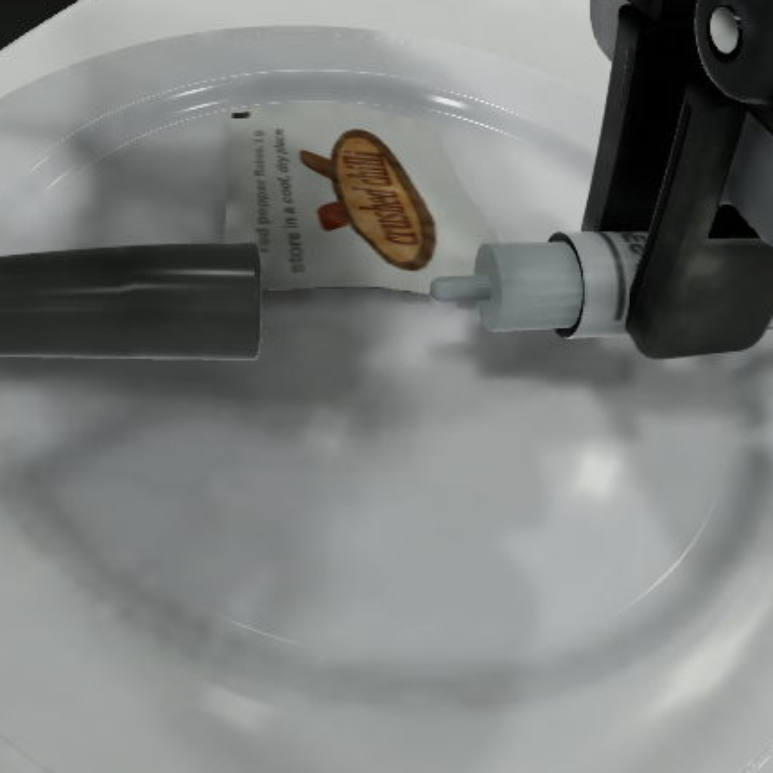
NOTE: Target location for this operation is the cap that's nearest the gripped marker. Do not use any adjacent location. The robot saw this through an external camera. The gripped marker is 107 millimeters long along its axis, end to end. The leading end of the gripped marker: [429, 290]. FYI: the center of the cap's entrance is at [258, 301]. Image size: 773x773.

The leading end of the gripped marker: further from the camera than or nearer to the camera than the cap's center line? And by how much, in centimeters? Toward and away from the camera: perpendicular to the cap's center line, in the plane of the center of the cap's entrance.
Unclear from this view: somewhere between 1.80 cm nearer and 0.30 cm further. I'd look again from closer, or from another side.

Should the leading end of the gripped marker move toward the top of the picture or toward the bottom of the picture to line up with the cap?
down

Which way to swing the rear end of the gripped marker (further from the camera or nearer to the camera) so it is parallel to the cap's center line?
further

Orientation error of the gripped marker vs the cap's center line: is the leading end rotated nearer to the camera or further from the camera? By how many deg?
further, 4 deg

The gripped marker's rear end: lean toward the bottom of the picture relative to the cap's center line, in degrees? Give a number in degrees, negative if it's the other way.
-6
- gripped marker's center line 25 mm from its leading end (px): [603, 284]

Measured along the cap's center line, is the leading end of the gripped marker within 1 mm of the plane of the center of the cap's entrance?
no
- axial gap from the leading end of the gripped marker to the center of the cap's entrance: 2.15 cm
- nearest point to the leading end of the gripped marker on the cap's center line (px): [422, 305]
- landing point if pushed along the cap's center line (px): [259, 285]
